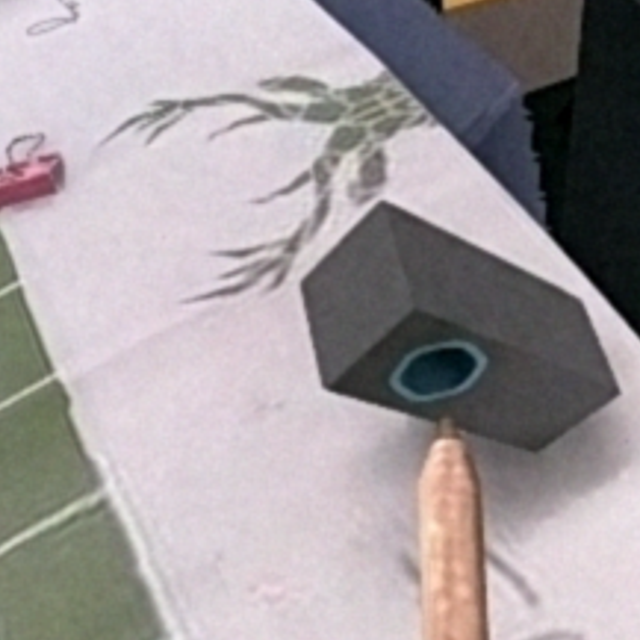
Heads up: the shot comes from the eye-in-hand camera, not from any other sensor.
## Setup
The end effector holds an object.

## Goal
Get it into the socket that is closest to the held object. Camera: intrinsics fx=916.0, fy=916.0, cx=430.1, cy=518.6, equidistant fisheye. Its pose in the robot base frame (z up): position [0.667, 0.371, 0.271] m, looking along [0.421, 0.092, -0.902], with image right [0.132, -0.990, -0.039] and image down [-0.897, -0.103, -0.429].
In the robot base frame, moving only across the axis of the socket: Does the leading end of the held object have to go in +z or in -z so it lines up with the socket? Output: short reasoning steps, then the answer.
Move right ≈ 1.3 mm, along [0.36, -0.92, 0.13]
Move away from the camera ≈ 11.4 mm, along [0.05, -0.12, -0.99]
z: 1.3 × 0.13 + 11.4 × -0.99 = -11.1 mm
Answer: -z

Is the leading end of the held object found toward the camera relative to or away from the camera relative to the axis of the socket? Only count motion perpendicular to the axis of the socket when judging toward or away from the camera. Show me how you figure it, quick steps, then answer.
Leading end at (447, 420), socket at (438, 371)
Gap along the axis ≈ 19.4 mm
Pushed straight in, it lands at (423, 344)
Its miss has a component of 30.7 px toward the camera
Scale that way ≈ 2.68 px/mm
Offset = 30.7 / 2.68 = 11.5 mm
Answer: toward

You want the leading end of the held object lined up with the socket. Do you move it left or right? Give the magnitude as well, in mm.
right, 1.3 mm

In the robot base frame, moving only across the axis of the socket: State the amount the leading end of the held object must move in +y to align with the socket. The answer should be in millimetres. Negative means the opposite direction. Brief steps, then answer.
Move right ≈ 1.3 mm, along [0.36, -0.92, 0.13]
Move away from the camera ≈ 11.4 mm, along [0.05, -0.12, -0.99]
y: 1.3 × -0.92 + 11.4 × -0.12 = -2.6 mm
Answer: -2.6

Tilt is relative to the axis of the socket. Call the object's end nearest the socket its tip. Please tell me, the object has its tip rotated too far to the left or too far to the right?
Too far to the right.

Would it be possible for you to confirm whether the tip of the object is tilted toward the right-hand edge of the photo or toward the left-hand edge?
It is tilted toward the right-hand edge.

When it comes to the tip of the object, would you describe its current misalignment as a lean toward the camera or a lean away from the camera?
Toward

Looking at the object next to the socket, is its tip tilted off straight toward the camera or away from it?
Its tip is tilted off toward the camera.

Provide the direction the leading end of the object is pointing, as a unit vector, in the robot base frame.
[0.98, 0.16, 0.12]

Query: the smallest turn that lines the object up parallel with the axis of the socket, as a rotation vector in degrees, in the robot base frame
[-3, 7, 12]

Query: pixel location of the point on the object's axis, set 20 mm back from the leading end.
(451, 517)

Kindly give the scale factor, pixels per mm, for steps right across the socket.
4.6

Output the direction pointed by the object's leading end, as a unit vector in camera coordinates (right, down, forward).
[-0.03, -0.95, 0.32]

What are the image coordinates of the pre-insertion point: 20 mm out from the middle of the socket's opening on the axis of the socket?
(462, 448)

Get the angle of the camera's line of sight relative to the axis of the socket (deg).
56 degrees

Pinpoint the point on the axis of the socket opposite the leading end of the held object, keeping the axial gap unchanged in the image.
(461, 446)

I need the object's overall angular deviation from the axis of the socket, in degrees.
14 degrees
